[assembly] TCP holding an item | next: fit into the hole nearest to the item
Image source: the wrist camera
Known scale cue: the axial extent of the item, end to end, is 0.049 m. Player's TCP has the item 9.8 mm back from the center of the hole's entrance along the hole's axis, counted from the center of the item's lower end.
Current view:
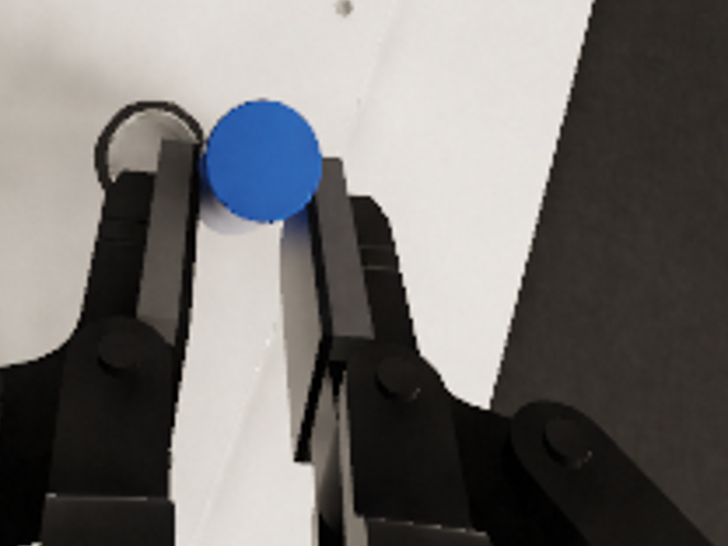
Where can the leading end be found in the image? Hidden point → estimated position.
(232, 188)
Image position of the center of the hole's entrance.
(154, 157)
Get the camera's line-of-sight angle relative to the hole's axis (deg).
13°
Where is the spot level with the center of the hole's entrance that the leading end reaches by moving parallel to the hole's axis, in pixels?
(219, 194)
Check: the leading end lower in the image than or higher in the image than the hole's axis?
lower
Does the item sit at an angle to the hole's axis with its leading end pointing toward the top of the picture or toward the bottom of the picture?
up
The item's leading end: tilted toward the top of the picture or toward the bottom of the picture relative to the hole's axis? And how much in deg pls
up, 2°
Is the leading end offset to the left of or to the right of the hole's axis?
right
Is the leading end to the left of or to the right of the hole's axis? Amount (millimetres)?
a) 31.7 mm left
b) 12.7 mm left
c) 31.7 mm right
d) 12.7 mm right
d
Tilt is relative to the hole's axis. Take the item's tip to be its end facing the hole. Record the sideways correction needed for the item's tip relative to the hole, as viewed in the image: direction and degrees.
Left, 10°
